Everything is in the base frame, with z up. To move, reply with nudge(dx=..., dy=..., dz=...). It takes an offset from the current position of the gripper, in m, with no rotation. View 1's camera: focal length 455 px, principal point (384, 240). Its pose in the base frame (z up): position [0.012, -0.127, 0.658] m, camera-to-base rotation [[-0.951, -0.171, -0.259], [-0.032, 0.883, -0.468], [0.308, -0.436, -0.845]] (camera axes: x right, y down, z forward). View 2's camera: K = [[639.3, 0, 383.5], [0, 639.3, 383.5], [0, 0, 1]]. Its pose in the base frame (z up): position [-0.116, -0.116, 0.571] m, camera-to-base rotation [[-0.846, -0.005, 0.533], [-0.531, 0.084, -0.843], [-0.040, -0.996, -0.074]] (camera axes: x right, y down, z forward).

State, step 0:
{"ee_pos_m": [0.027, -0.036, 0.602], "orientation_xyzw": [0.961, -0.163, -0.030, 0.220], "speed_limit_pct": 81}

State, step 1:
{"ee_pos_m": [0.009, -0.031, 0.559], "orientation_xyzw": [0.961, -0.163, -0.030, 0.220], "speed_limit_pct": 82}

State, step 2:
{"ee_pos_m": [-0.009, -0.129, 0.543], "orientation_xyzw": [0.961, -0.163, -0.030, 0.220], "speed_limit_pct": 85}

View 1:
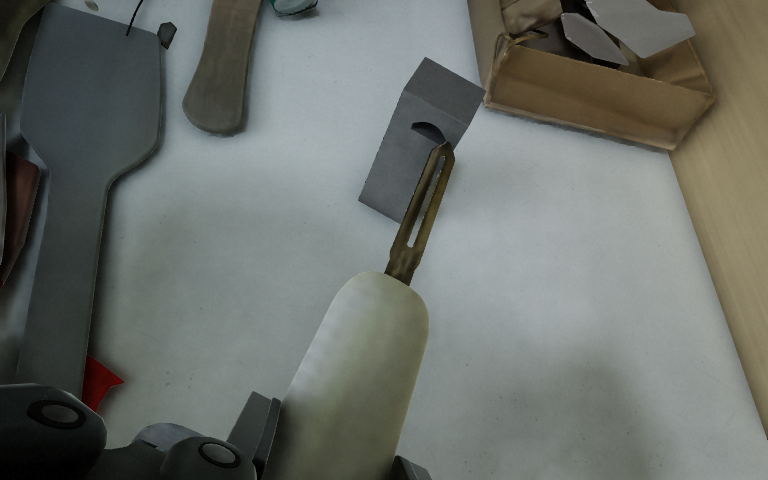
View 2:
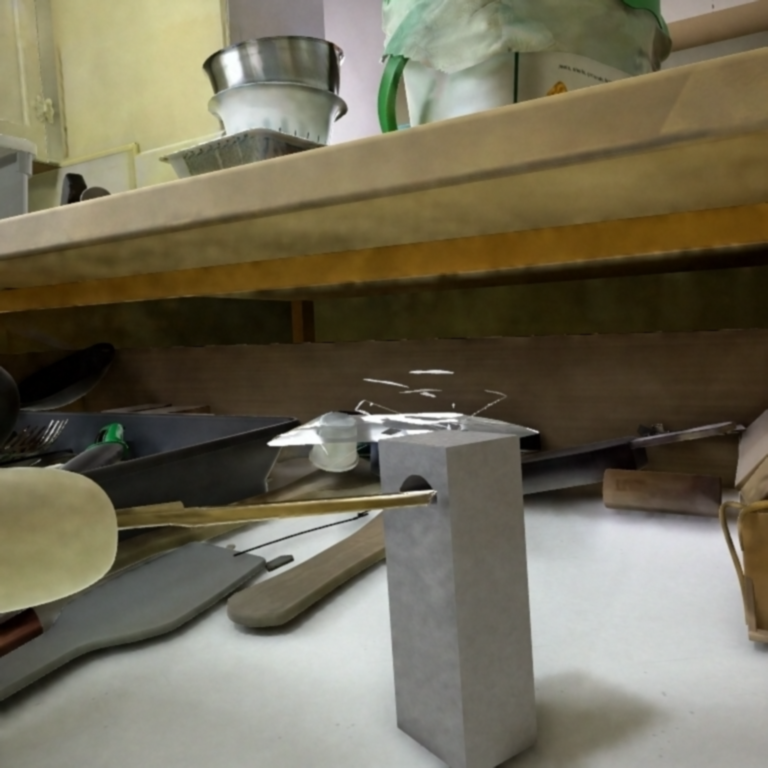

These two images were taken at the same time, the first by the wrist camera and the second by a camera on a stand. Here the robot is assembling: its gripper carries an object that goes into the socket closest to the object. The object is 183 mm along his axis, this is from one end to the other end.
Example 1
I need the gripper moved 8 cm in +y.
nudge(dx=0.000, dy=0.080, dz=0.000)
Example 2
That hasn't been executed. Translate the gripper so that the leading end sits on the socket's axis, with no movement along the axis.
nudge(dx=0.008, dy=-0.003, dz=-0.001)
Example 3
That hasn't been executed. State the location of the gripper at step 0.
[0.027, -0.036, 0.602]
